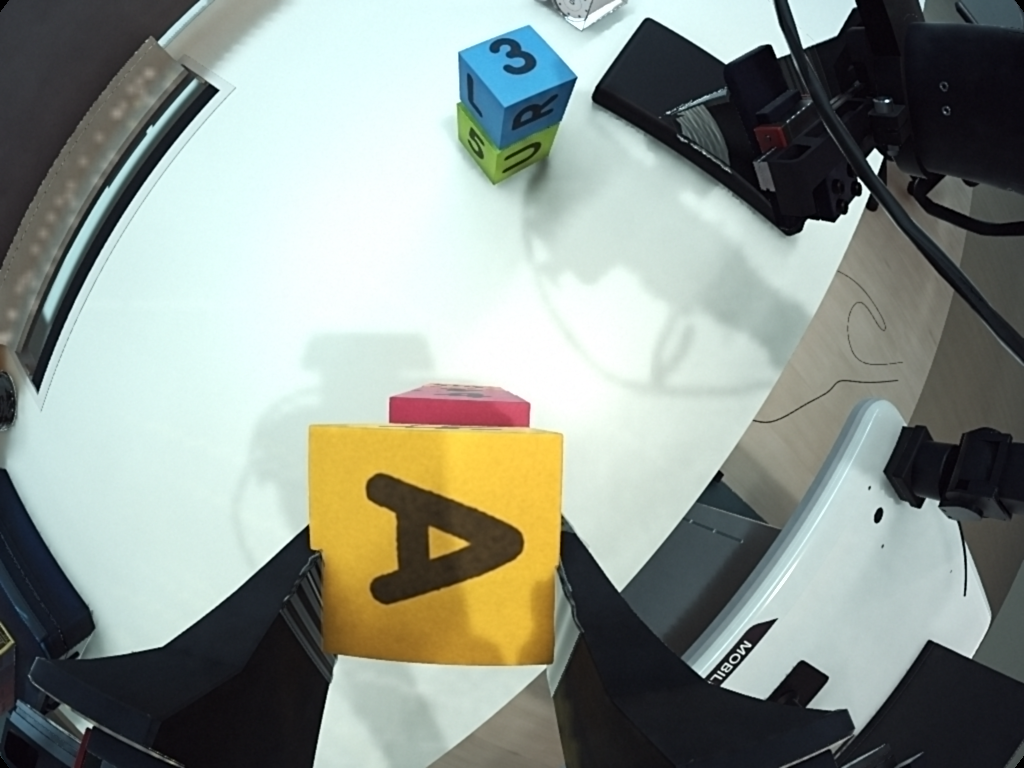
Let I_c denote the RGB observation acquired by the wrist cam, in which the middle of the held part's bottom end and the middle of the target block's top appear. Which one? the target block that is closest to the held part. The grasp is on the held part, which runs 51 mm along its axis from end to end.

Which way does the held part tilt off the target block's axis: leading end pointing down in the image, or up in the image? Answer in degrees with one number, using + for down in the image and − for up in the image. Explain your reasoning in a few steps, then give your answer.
Leading end at [449, 505]
50 mm back along its center line: [431, 557]
If it were straight, that would be at [436, 582]
The difference has a component of 24.9 px up in the image
At about 4.57 px/mm, that's 24.9 / 4.57 = 5.4 mm
Its tail end leans asin(5.4 / 50) = 6° that way, so its leading end points down in the image
Answer: +6
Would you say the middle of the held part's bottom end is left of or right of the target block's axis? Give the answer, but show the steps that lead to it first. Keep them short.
Leading end at [449, 505], target block at [457, 470]
Gap along the axis ≈ 24.5 mm
Pushed straight on, it lands at [453, 485]
Its miss has a component of 4.0 px left
Scale that way ≈ 2.81 px/mm
Offset = 4.0 / 2.81 = 1.4 mm
Answer: Left
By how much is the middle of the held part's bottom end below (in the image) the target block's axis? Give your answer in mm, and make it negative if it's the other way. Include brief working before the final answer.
Leading end at [449, 505], target block at [457, 470]
Gap along the axis ≈ 24.5 mm
Pushed straight on, it lands at [453, 485]
Its miss has a component of 15.0 px down in the image
Scale that way ≈ 2.72 px/mm
Offset = 15.0 / 2.72 = 5.5 mm
Answer: +5.5
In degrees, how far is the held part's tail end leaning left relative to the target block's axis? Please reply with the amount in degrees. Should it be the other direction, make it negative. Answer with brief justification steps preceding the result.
Leading end at [449, 505]
50 mm back along its center line: [431, 557]
If it were straight, that would be at [436, 582]
The difference has a component of 4.0 px left
At about 5.18 px/mm, that's 4.0 / 5.18 = 0.8 mm
Its tail end leans asin(0.8 / 50) = 1° that way, so its leading end points right
Answer: +1
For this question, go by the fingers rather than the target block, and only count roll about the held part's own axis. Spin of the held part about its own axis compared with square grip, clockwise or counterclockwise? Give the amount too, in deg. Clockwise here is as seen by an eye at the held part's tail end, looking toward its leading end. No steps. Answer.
0°
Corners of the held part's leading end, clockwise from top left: [371, 422], [533, 427], [528, 581], [373, 575]
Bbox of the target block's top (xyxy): [388, 396, 531, 537]
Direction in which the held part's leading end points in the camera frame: [-0.07, 0.08, 0.99]
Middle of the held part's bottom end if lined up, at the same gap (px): [454, 488]
